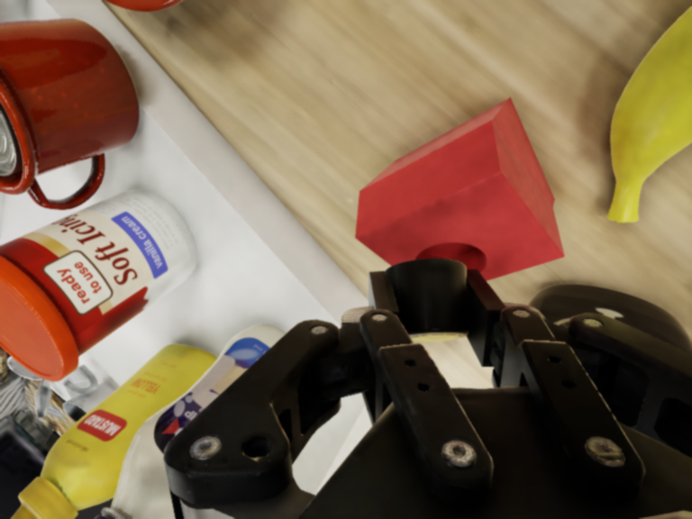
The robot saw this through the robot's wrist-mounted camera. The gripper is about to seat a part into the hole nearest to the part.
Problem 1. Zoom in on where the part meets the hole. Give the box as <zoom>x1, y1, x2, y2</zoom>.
<zoom>210, 70, 520, 380</zoom>
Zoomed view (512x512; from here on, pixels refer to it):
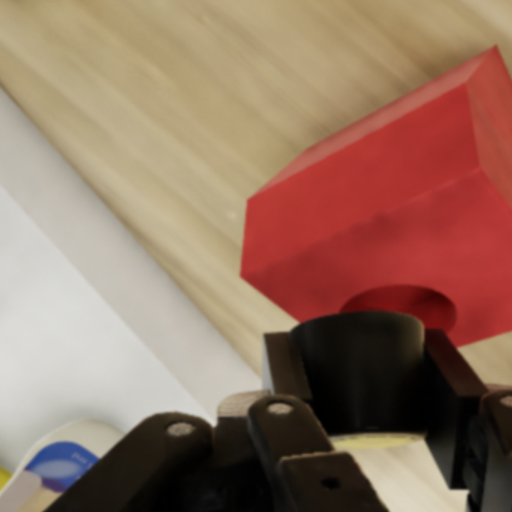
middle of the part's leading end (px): (354, 331)
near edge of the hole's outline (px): (396, 284)
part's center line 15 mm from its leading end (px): (359, 393)
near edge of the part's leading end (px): (352, 311)
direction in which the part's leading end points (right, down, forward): [-0.03, -0.95, 0.32]
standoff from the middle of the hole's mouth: 27.1 mm
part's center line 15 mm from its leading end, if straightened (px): (355, 386)
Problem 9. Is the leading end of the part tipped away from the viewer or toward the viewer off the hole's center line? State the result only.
toward
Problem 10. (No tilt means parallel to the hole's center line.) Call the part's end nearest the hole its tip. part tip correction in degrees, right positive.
3
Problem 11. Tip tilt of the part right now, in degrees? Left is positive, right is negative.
+3°
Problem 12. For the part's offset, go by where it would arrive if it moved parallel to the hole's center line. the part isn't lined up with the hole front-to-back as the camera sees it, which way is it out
forward, toward the camera
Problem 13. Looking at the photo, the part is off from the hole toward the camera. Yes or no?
Yes
